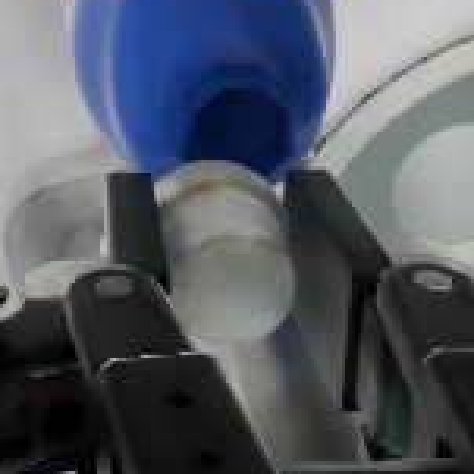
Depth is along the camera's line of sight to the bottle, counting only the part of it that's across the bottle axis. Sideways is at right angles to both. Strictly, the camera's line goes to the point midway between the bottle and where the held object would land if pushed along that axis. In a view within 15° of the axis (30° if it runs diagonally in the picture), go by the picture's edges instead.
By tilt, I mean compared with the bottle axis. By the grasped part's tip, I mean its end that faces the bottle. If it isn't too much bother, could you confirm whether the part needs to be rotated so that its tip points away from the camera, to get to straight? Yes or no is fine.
No
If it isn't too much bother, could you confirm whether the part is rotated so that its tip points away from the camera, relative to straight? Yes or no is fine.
Yes
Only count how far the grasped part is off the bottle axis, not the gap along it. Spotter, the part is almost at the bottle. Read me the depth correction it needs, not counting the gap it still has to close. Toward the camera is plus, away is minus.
+13 mm
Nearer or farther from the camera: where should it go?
nearer
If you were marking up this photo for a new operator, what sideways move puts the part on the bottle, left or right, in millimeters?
Right, 10 mm
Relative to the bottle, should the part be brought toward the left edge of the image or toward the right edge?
It should be brought toward the right edge.
